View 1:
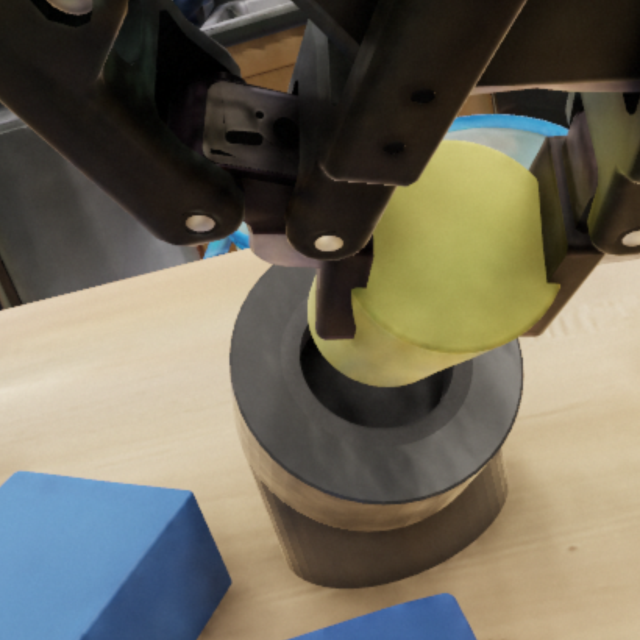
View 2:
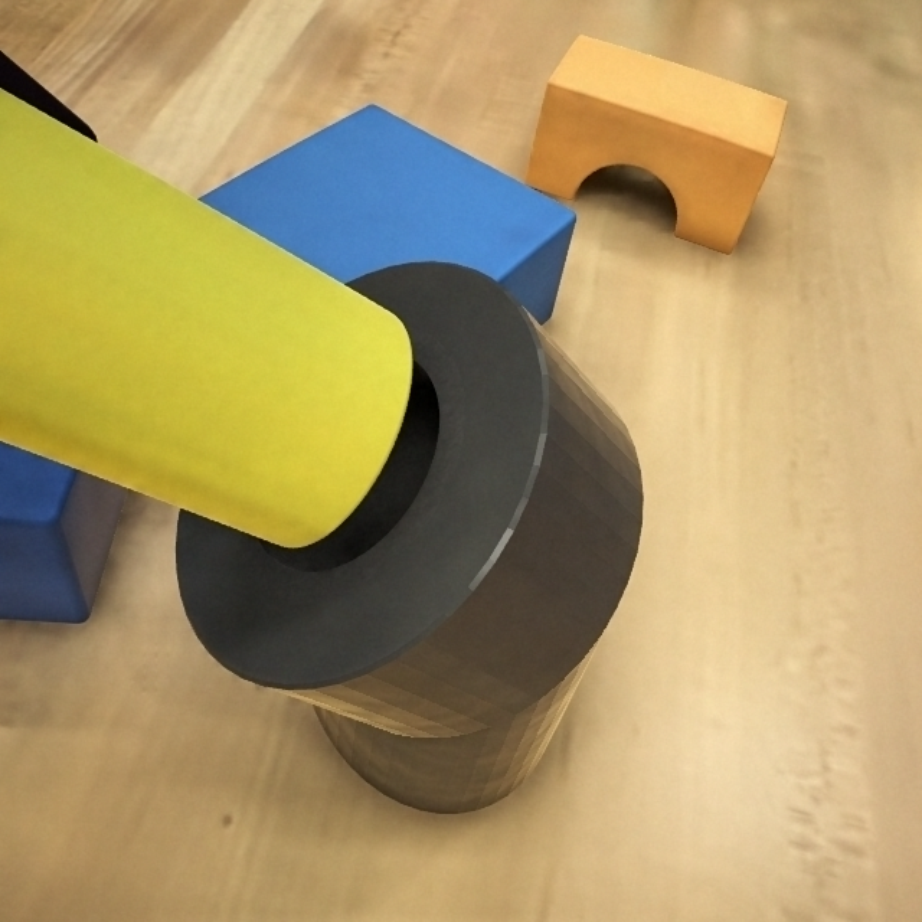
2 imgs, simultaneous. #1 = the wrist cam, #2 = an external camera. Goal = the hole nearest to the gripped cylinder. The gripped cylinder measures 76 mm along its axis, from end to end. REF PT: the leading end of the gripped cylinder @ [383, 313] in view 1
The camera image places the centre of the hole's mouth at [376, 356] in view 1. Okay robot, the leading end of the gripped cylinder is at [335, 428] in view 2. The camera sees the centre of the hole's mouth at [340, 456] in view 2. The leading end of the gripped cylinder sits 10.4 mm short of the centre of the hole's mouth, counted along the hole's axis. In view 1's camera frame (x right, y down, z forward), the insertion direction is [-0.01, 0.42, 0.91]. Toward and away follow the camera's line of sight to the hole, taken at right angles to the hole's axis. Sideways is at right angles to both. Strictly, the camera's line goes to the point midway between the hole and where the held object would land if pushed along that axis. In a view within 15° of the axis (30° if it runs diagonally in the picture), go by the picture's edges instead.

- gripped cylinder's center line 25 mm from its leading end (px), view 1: [400, 294]
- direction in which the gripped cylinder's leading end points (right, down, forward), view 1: [-0.03, 0.18, 0.98]
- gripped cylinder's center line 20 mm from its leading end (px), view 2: [219, 372]
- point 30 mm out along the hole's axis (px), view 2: [207, 366]
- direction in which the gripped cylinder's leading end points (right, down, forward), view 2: [0.73, 0.37, 0.57]
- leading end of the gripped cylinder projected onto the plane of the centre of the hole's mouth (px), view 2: [376, 457]
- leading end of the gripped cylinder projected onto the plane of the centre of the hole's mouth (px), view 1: [378, 329]
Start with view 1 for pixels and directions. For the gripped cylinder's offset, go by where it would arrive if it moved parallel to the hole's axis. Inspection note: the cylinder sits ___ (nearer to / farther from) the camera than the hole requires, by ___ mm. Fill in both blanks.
Farther from, 7.6 mm
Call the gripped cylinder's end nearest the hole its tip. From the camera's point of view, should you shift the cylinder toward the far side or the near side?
The near side
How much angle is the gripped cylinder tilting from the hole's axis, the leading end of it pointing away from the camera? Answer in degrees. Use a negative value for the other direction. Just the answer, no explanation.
13.8
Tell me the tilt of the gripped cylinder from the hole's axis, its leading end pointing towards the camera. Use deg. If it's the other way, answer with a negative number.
-13.8
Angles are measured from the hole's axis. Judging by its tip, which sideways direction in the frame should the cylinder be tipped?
Right
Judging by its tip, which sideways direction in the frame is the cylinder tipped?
Left
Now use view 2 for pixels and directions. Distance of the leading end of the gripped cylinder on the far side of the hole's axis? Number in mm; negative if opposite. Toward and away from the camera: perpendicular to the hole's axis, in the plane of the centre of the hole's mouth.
-7.1
